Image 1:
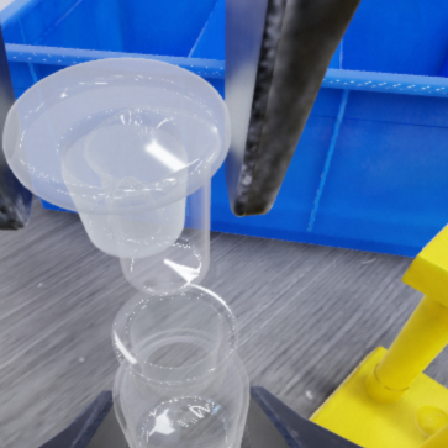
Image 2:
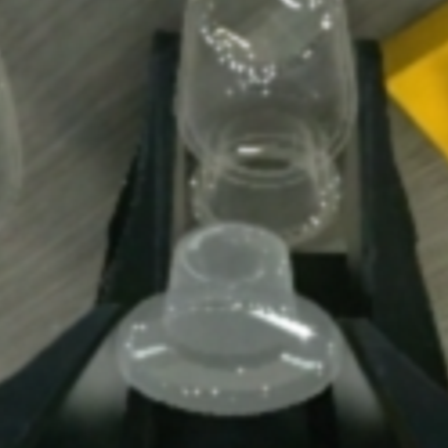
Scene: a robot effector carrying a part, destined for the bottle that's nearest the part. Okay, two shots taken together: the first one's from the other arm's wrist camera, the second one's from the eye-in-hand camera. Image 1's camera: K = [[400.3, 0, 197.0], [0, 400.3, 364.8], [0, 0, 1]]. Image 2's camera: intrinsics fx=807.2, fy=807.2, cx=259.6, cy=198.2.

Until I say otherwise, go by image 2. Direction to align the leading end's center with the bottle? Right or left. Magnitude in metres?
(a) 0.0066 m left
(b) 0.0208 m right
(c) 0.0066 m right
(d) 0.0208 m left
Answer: c
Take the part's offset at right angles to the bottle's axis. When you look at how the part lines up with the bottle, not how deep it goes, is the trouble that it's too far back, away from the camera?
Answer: No
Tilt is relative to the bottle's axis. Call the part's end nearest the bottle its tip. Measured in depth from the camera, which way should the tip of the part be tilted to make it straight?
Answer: Away from the camera
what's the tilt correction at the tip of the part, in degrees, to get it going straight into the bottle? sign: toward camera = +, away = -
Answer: -5°
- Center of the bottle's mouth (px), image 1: (174, 328)
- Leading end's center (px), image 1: (135, 220)
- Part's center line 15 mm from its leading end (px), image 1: (124, 157)
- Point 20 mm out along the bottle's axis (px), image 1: (169, 271)
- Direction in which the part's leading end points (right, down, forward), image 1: [0.00, 0.46, 0.89]
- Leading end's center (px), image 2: (231, 257)
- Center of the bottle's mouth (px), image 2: (265, 200)
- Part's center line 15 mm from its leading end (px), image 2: (229, 326)
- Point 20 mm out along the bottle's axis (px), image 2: (265, 270)
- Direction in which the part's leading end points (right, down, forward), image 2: [0.00, -0.76, 0.66]
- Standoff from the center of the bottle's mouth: 0.0257 m
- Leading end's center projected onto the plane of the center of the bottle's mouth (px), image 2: (235, 165)
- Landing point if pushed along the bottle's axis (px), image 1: (149, 300)
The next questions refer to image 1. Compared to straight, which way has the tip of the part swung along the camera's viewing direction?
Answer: Away from the camera
